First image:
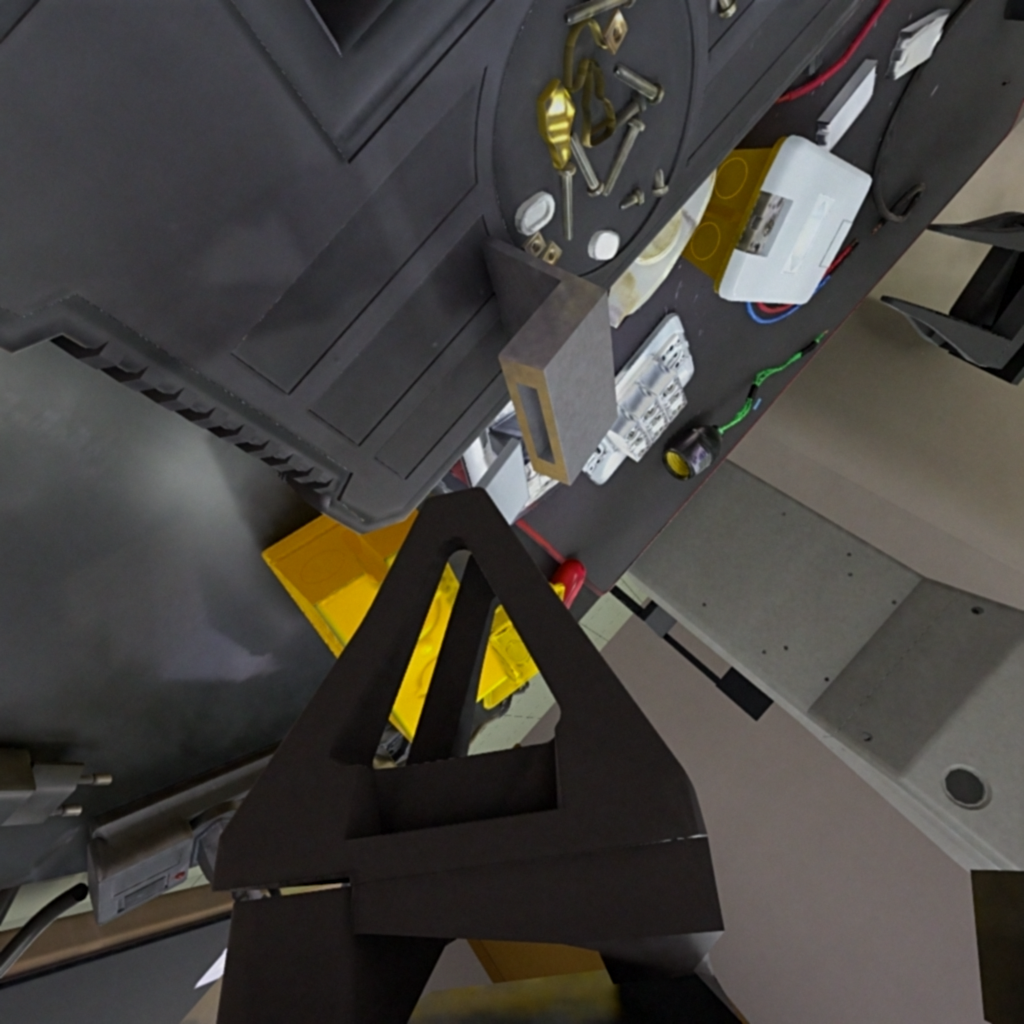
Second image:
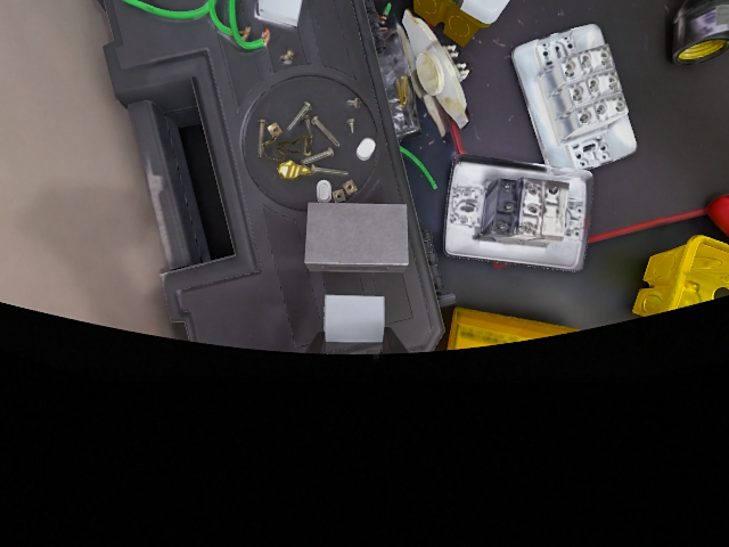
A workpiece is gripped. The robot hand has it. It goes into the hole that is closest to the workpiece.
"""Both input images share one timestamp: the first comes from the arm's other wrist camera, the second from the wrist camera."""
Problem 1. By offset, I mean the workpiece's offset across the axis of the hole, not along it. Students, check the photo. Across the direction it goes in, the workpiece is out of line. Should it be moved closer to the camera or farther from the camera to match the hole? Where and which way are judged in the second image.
Farther

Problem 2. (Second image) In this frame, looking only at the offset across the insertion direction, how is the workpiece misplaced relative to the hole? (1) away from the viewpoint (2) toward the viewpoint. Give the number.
2

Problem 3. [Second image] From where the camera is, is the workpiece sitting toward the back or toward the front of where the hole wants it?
front
